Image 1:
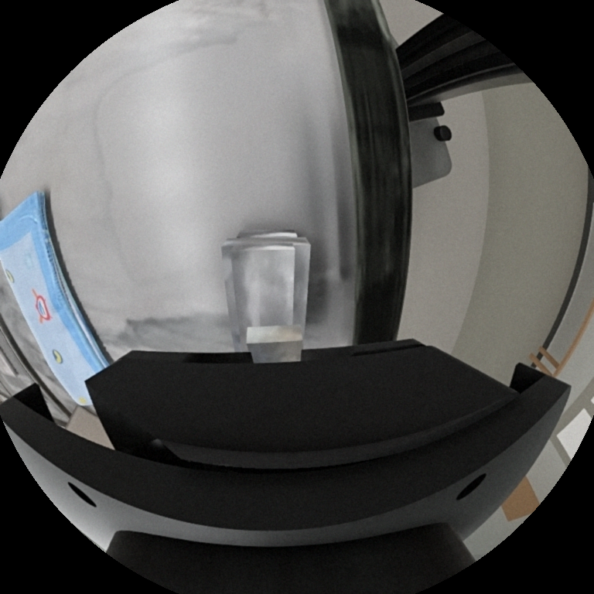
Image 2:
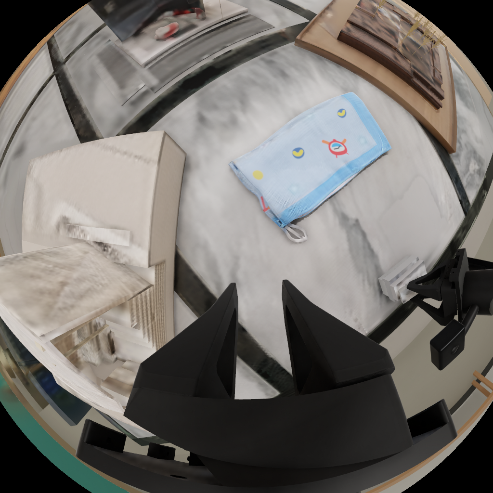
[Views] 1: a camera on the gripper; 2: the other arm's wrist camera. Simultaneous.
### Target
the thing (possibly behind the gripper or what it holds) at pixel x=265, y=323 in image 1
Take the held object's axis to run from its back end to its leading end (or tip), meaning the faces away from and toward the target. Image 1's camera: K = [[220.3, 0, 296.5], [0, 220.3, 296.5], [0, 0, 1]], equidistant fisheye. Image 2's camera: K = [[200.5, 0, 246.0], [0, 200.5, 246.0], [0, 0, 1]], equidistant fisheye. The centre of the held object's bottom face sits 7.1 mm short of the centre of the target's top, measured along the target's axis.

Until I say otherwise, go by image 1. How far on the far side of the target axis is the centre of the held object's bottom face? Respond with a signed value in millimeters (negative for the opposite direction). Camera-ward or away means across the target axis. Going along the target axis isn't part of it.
13.3

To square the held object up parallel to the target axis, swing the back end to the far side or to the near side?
Near side

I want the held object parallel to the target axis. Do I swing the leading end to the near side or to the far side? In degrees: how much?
15° to the far side

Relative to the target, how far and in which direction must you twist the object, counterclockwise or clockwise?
Twist it 3° clockwise.

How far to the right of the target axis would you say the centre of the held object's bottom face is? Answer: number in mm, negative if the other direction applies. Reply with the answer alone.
5.8

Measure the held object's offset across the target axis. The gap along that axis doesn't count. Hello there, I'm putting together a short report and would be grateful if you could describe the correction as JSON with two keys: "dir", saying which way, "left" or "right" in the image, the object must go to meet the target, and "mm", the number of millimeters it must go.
{"dir": "left", "mm": 5.8}

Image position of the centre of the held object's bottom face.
(276, 350)

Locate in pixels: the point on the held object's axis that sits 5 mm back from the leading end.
(277, 358)

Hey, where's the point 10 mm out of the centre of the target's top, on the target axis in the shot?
(265, 335)

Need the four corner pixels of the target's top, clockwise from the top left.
(230, 250), (295, 249), (291, 372), (245, 373)

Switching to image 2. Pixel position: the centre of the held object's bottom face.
(409, 289)

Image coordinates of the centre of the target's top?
(411, 280)

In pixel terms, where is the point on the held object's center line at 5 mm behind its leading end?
(411, 290)

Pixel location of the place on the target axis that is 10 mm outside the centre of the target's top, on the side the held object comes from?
(415, 282)

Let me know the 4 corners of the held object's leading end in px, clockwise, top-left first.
(397, 290), (417, 276), (421, 287), (401, 301)

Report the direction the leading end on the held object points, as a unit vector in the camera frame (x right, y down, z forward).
[0.26, -0.22, 0.94]

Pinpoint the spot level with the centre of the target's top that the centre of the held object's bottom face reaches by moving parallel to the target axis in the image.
(407, 287)

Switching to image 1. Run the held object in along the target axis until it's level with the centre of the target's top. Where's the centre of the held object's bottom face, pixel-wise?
(276, 342)

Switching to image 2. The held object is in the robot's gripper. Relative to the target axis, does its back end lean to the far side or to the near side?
Near side

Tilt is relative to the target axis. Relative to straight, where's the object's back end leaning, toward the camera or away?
It's leaning toward the camera.
